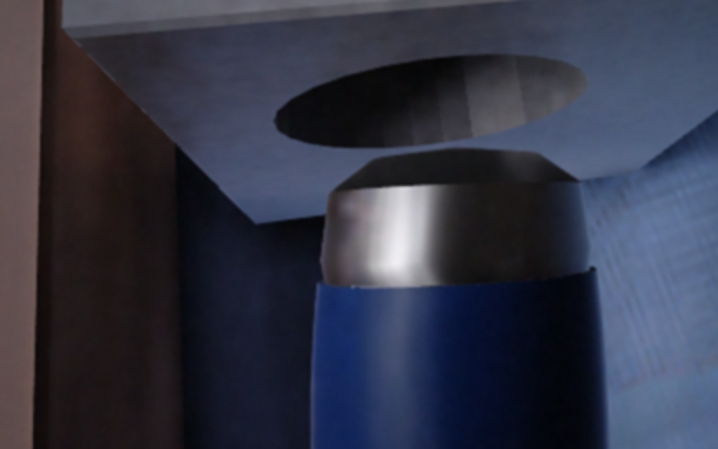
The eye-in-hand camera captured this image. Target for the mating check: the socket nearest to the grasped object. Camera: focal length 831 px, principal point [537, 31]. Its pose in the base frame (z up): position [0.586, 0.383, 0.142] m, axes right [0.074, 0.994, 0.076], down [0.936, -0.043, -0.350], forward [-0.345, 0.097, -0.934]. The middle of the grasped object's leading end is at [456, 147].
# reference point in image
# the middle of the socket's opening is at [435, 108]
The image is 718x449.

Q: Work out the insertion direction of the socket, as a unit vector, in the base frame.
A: [-1.00, -0.09, 0.00]
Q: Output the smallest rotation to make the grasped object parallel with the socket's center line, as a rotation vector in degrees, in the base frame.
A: [1, -8, 6]
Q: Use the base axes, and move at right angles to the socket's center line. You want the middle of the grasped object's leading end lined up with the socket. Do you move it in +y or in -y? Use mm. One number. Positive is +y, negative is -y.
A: -1.5
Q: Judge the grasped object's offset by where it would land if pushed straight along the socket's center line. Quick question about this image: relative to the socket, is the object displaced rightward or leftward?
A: It's displaced rightward.
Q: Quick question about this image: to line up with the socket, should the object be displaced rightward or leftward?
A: It should be displaced leftward.
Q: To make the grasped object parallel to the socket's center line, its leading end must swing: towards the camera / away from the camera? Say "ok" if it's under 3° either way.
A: Away
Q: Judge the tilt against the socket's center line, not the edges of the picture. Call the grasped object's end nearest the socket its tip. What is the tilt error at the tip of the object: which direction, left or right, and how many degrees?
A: Right, 6°
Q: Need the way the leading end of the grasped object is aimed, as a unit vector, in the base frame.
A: [-0.99, 0.02, 0.14]
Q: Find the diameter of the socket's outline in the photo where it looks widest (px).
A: 316
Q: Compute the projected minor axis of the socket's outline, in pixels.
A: 85
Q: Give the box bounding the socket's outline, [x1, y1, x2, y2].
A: [273, 54, 587, 148]
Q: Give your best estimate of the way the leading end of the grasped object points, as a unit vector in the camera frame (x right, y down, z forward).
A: [-0.04, -0.98, 0.21]
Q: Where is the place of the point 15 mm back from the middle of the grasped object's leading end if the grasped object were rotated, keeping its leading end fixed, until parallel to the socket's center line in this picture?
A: [477, 305]
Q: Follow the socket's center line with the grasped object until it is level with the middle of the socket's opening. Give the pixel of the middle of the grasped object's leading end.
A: [450, 102]
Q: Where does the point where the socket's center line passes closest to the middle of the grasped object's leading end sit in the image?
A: [441, 152]
